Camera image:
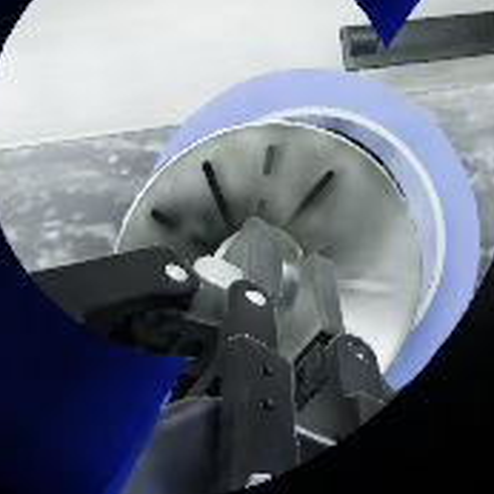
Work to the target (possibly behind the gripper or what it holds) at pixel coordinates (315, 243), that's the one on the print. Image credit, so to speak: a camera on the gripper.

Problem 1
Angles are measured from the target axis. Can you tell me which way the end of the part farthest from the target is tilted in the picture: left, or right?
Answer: Right
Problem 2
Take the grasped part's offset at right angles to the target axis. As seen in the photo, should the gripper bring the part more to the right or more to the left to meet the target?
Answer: It should bring it more to the right.
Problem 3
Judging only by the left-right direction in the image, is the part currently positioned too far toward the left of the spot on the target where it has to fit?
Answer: Yes
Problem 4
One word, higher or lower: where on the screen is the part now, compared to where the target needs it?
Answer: lower
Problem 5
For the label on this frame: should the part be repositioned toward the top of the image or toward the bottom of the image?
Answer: Top
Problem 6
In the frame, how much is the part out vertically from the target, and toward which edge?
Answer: 8.1 mm, toward the bottom edge
